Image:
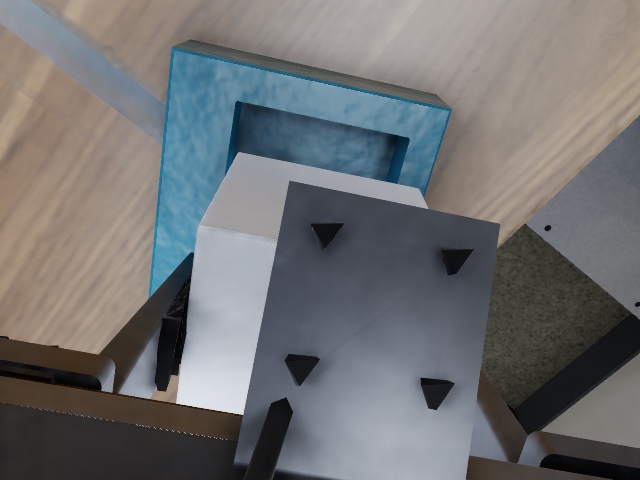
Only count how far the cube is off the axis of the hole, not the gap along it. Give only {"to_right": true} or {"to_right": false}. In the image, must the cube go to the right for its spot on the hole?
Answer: {"to_right": false}
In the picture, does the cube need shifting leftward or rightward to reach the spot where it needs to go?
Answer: It needs shifting leftward.
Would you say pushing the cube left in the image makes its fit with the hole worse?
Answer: No
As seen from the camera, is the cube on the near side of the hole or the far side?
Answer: far
